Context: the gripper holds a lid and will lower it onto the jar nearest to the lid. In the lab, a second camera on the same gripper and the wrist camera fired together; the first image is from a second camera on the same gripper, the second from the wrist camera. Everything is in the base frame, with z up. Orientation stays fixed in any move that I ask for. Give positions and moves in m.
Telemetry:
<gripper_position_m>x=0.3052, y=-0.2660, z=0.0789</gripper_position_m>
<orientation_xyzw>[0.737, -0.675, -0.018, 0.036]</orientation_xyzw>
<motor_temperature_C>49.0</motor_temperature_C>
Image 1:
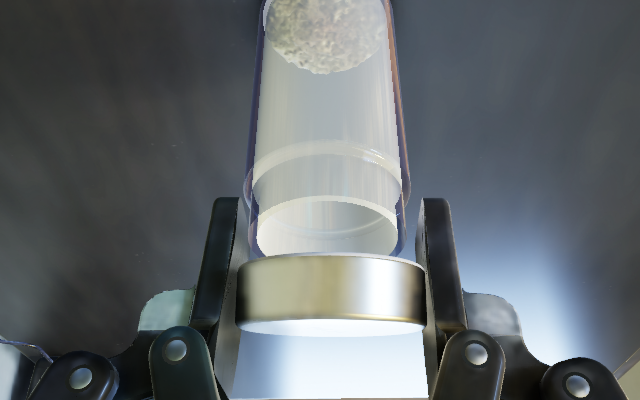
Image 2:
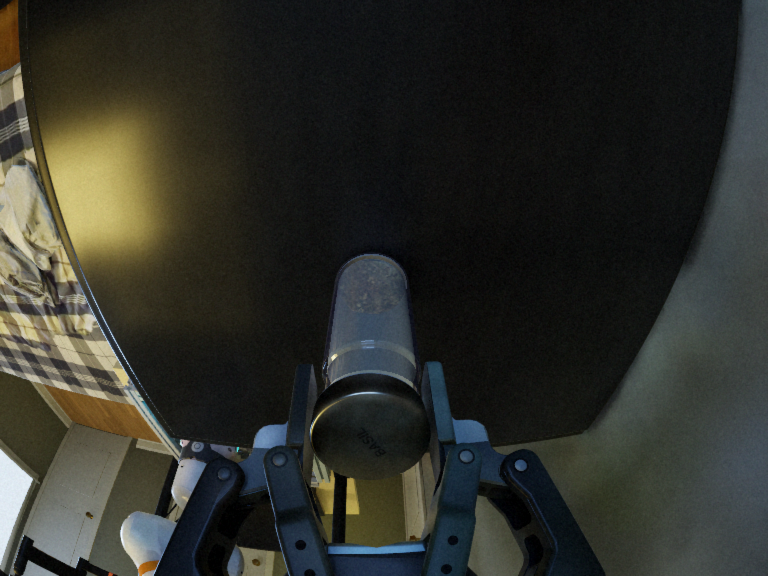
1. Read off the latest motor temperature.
49.0 C

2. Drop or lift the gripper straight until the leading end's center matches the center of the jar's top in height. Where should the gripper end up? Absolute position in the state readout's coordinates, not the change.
x=0.3052, y=-0.2660, z=0.0581

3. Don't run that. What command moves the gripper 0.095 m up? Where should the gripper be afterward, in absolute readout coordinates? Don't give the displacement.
x=0.3052, y=-0.2660, z=0.1739
